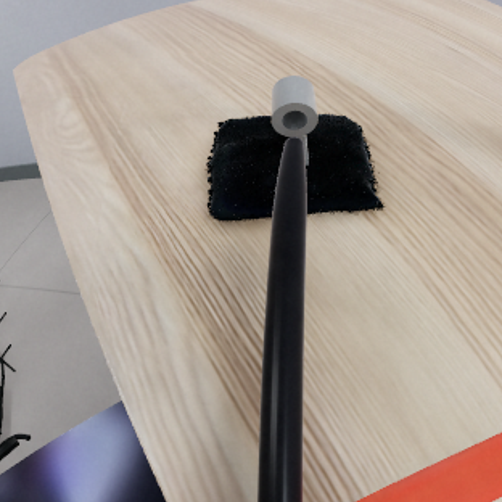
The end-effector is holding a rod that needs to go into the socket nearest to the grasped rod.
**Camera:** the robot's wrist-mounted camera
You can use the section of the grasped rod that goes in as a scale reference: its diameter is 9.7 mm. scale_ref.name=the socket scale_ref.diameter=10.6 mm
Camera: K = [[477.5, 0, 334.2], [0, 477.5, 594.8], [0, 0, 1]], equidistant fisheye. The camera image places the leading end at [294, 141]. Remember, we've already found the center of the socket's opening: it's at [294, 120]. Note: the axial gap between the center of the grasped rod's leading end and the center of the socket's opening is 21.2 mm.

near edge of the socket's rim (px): [294, 110]
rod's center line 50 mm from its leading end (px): [289, 214]
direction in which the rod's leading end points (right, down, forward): [-0.01, -1.00, 0.04]
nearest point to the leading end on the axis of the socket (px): [295, 141]
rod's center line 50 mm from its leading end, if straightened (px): [298, 208]
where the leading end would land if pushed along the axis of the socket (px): [293, 120]
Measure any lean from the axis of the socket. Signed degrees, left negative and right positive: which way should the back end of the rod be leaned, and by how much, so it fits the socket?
+3.6°
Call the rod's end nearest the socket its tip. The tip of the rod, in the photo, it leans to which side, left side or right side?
right
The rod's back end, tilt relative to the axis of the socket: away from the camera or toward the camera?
away
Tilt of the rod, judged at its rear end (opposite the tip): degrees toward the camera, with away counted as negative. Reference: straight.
-3.6°
